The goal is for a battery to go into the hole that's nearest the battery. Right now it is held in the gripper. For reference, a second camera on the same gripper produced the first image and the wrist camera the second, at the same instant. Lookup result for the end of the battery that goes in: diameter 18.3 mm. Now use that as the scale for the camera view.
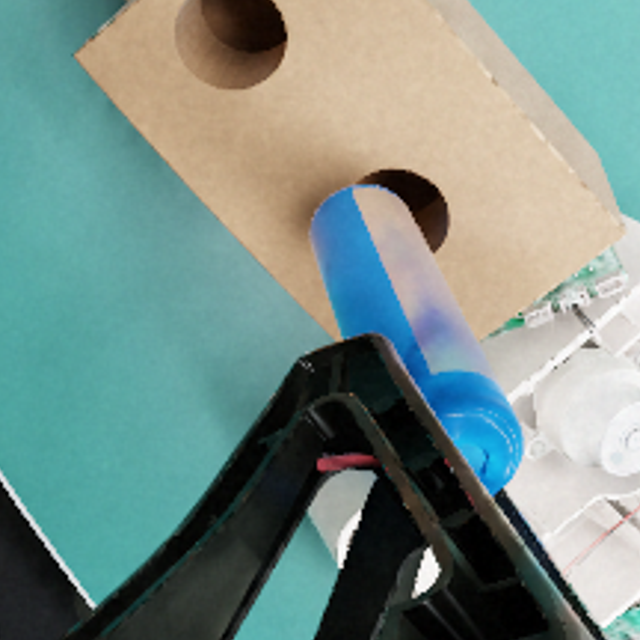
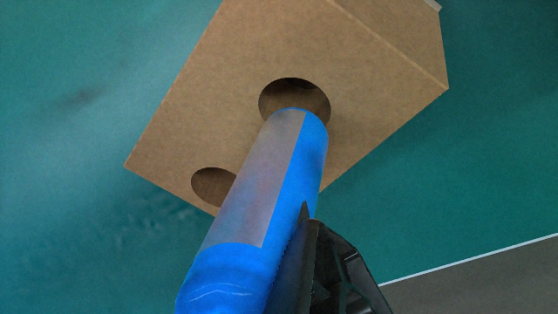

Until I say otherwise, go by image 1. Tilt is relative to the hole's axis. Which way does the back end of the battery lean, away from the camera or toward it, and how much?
Away from the camera, 2.9 degrees.

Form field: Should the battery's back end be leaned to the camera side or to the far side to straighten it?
The back end should be leaned 2.9° to the camera side.

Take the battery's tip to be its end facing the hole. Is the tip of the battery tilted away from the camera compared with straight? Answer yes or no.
no

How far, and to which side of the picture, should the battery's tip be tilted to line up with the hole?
14.7° to the right

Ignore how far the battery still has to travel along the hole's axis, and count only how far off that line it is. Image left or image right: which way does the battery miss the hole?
Image left

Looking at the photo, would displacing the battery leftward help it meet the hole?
No
